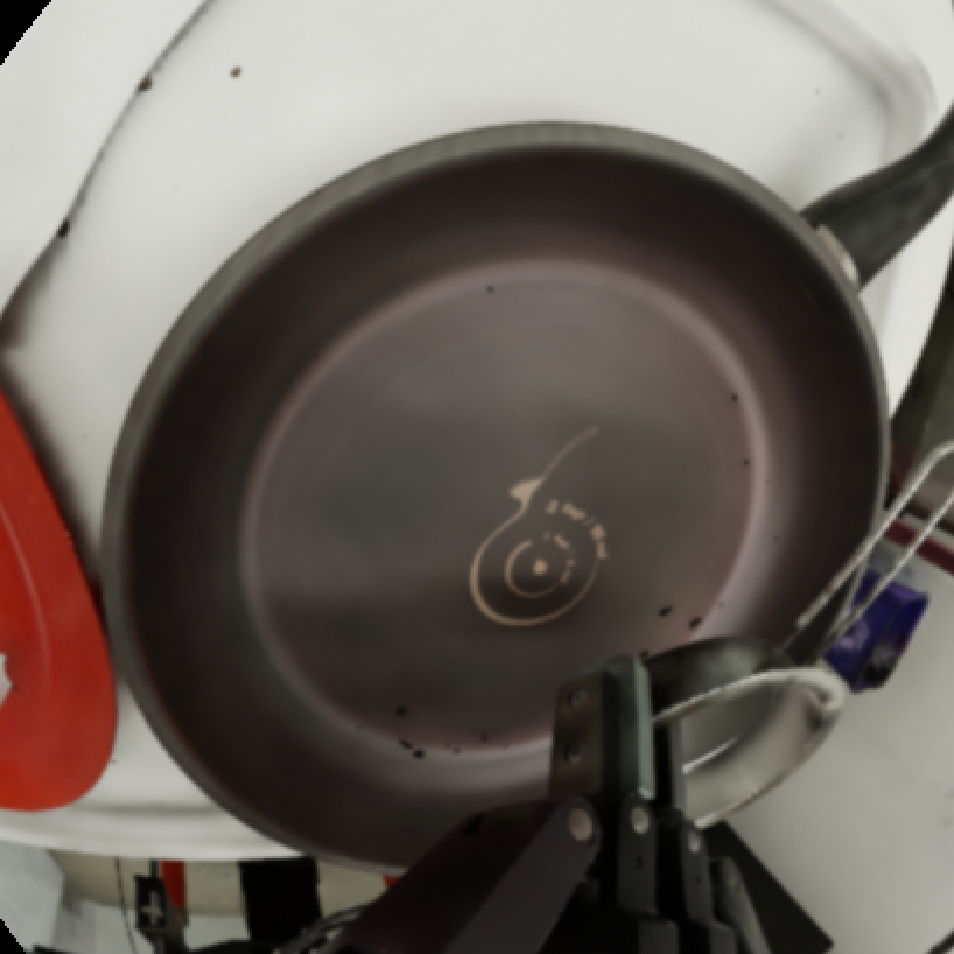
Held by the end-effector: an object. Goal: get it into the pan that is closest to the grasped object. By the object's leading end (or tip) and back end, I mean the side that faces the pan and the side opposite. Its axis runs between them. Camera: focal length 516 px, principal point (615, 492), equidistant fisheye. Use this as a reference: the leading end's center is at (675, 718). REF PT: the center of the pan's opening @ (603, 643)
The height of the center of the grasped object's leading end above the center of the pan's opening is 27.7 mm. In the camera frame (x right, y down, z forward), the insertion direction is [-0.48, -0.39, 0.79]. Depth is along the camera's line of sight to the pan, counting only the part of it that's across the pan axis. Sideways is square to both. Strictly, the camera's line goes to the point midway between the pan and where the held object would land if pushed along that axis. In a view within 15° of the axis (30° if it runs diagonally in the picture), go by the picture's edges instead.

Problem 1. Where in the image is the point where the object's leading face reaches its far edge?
(705, 755)

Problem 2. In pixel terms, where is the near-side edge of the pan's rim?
(309, 222)

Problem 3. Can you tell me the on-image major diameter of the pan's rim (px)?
809

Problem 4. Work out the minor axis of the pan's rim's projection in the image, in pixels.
673

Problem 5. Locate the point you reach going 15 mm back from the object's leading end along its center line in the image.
(692, 753)

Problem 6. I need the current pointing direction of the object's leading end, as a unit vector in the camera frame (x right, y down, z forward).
[-0.31, -0.50, 0.81]

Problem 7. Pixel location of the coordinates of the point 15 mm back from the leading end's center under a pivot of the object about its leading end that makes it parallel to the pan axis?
(700, 748)

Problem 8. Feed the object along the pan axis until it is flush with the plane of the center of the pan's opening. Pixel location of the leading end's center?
(634, 669)

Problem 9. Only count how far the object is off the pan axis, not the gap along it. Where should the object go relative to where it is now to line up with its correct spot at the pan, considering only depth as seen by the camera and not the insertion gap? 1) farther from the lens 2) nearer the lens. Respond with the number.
2

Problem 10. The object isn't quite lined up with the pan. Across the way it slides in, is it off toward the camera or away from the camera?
away

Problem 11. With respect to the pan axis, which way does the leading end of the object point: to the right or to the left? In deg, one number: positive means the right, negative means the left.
11.5
